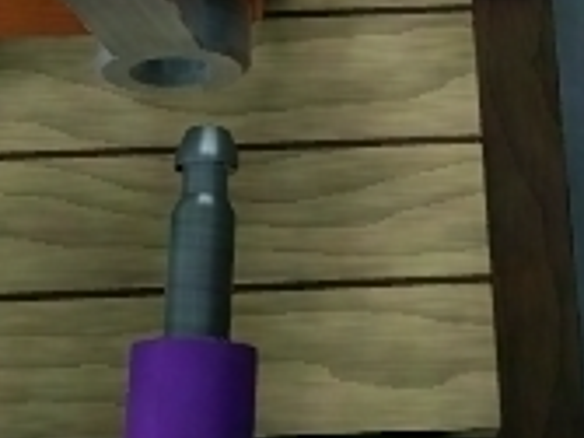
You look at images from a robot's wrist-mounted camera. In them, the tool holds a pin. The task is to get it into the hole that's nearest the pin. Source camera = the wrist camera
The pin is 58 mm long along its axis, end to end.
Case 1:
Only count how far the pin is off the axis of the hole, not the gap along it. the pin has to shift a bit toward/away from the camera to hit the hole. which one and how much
away, 2 mm
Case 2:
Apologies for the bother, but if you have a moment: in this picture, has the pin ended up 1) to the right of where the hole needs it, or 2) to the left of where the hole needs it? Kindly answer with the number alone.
1
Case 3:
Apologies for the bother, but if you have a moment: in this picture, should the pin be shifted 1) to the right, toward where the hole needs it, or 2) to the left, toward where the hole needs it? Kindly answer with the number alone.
2
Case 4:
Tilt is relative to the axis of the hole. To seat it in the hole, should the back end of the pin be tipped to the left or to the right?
right
